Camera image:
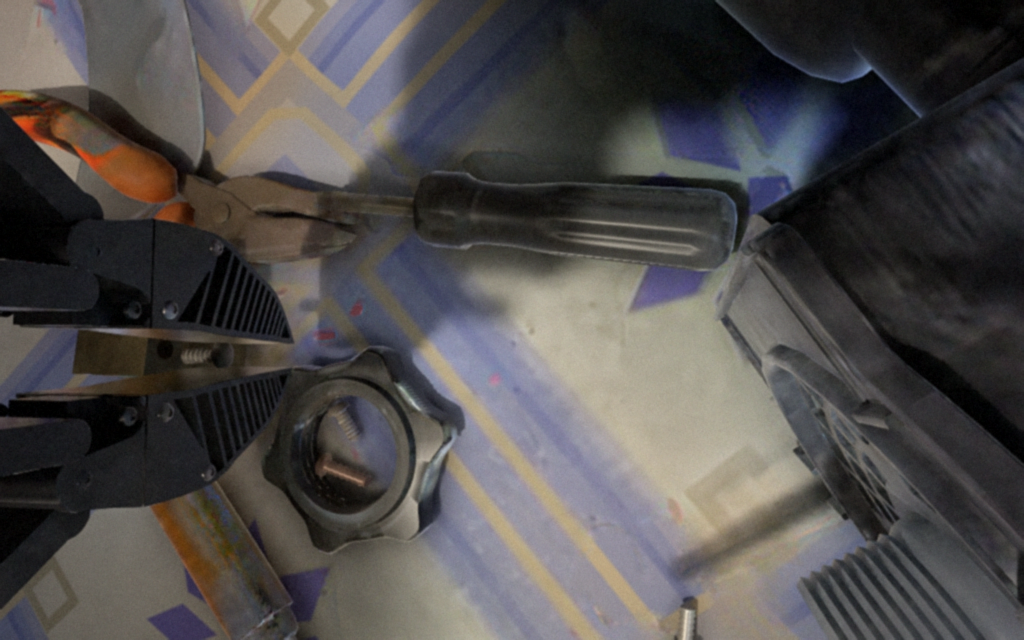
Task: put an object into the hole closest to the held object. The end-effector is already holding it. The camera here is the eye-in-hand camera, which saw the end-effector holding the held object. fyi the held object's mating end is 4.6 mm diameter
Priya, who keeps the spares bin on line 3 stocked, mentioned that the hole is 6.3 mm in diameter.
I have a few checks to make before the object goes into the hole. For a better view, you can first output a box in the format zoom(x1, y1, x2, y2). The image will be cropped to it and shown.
zoom(80, 290, 220, 430)
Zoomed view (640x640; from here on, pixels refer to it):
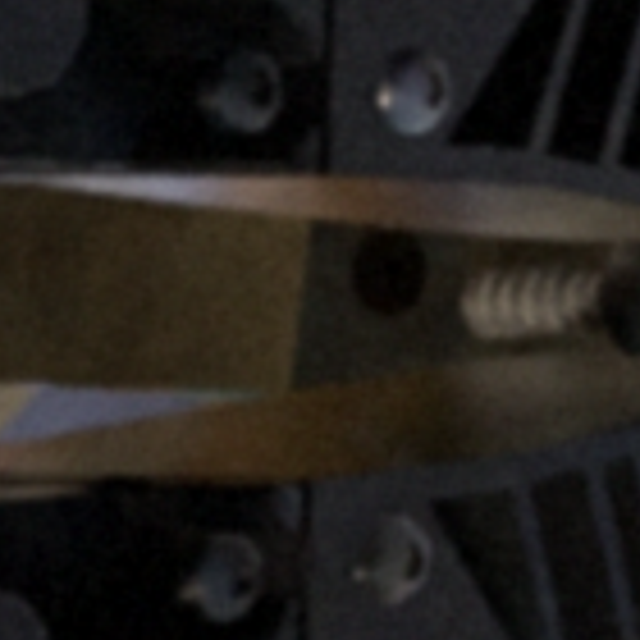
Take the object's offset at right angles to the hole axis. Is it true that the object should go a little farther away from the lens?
Yes
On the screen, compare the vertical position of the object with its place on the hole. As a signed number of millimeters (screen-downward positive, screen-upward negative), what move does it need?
-2.1 mm
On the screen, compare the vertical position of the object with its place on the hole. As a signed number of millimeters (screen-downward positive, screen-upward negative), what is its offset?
+2.1 mm
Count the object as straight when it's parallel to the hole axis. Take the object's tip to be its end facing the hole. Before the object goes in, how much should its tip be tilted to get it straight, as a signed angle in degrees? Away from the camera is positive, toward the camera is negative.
+5°
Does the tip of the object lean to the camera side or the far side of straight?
It leans to the camera side, by 5°.
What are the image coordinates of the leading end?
(462, 304)
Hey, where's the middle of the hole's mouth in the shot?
(389, 271)
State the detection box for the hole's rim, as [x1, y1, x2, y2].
[350, 226, 427, 317]
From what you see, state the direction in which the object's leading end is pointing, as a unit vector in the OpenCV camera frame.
[-0.98, 0.05, 0.19]
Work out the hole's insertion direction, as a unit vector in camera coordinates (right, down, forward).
[-0.96, 0.00, 0.29]
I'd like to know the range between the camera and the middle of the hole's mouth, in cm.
21.7 cm
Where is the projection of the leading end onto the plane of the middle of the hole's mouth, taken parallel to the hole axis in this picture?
(328, 301)
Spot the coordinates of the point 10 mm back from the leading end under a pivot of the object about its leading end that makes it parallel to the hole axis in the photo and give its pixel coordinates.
(585, 307)
